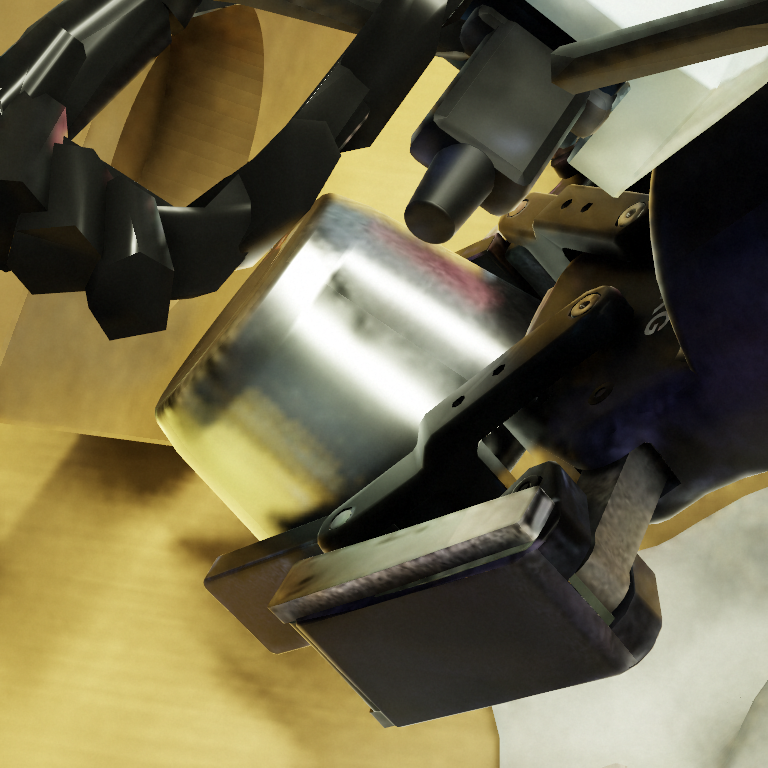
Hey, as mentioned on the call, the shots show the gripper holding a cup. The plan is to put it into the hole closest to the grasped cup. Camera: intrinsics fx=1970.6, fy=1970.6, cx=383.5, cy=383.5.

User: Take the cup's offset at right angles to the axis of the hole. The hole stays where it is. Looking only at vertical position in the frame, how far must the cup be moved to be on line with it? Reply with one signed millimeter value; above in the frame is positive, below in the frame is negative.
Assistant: +21.1 mm
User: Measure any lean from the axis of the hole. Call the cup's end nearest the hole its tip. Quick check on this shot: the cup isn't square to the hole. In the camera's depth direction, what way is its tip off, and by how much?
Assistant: Toward the camera, 21°
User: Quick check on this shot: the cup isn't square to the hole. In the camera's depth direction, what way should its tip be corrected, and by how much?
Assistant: Away from the camera, 21°
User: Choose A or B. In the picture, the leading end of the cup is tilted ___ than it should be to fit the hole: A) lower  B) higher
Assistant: B
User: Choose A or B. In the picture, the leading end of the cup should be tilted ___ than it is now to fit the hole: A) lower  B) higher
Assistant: A
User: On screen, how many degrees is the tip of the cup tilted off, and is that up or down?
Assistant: 18°, up
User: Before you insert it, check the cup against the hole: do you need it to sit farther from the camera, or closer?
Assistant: Closer
